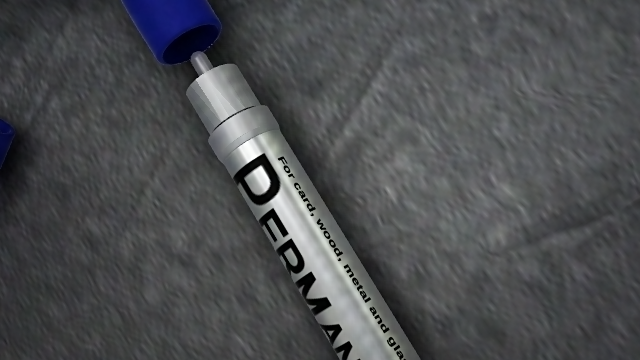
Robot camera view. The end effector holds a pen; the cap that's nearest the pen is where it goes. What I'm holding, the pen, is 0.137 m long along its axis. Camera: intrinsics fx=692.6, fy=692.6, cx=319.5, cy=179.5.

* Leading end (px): [195, 52]
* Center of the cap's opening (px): [190, 44]
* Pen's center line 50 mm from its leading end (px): [311, 245]
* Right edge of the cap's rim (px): [218, 28]
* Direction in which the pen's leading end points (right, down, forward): [-0.52, -0.84, 0.16]

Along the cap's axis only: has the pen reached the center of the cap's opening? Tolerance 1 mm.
No
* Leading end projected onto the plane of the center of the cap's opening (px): [188, 42]

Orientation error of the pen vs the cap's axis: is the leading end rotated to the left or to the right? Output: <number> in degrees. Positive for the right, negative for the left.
1

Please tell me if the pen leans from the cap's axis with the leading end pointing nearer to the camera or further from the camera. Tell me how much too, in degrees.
Further, 1 degree
